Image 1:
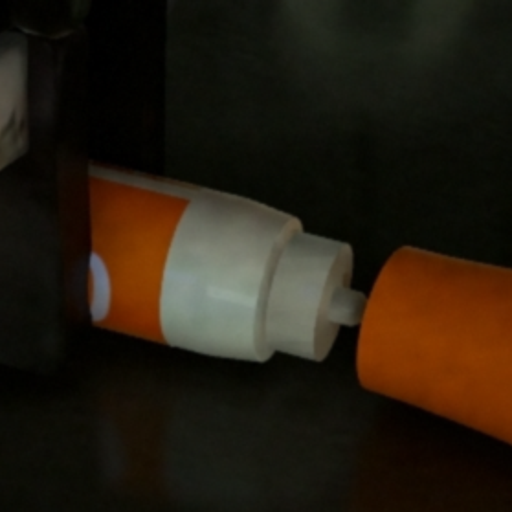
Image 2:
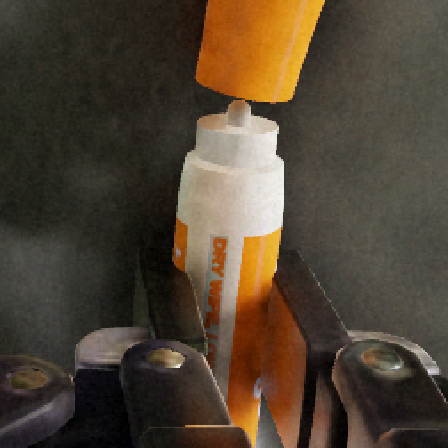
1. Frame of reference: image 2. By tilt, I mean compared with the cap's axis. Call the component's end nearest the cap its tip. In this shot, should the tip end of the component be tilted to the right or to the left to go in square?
It should be tilted to the right.
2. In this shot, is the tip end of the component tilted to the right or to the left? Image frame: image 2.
It's tilted to the left.
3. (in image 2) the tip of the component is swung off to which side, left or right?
left
